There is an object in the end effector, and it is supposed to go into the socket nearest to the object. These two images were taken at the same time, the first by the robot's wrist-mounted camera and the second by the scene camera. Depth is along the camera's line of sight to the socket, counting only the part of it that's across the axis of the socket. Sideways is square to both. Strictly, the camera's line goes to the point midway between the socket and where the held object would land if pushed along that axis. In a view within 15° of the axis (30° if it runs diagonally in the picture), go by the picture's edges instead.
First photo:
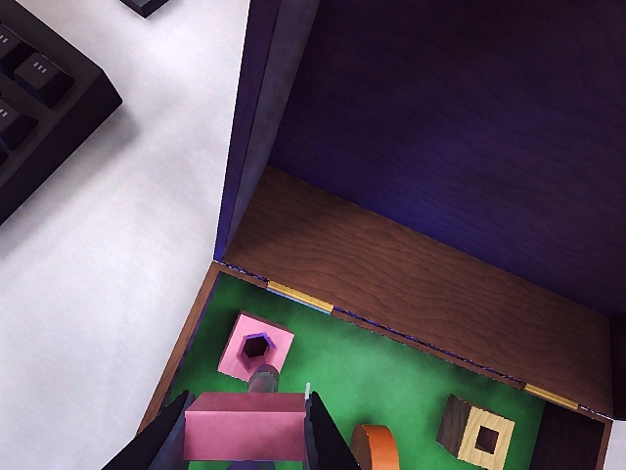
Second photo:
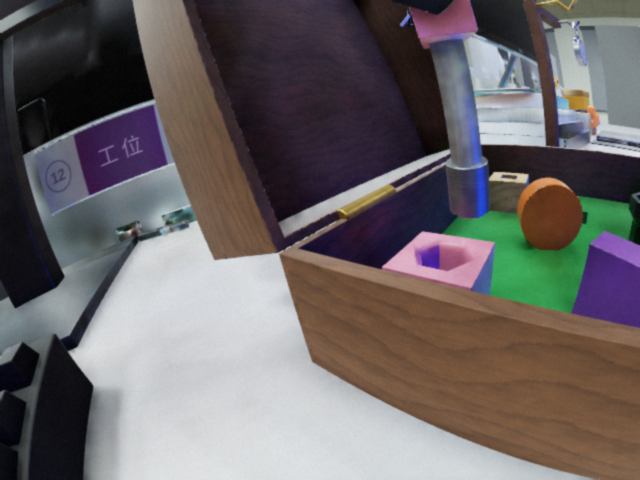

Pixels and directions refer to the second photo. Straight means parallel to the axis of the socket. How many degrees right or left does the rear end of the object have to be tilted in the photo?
2° right.
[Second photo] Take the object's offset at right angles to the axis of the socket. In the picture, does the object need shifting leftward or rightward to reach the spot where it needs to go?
It needs shifting leftward.
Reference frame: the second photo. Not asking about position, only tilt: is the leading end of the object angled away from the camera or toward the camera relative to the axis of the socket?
Away
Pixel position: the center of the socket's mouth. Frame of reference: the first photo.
(256, 352)
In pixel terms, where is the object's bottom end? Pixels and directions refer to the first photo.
(265, 378)
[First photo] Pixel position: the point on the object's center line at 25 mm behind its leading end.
(259, 395)
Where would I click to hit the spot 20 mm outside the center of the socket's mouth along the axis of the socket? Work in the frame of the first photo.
(259, 362)
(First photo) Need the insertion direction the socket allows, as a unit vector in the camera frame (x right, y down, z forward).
[-0.20, 0.11, 0.97]
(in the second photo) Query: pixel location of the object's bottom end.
(469, 209)
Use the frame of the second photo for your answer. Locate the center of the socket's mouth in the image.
(442, 254)
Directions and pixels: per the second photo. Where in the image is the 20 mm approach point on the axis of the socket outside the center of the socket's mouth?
(440, 185)
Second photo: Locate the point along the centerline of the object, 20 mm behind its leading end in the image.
(463, 137)
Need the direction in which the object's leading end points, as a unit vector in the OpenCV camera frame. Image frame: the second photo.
[0.29, 0.83, 0.48]
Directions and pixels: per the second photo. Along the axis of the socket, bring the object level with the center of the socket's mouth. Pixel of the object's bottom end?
(469, 248)
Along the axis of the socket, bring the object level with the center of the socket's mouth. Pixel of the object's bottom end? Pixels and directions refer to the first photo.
(263, 371)
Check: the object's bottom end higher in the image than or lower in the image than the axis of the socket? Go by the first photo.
Lower
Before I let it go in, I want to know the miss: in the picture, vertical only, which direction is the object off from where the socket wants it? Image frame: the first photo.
Down
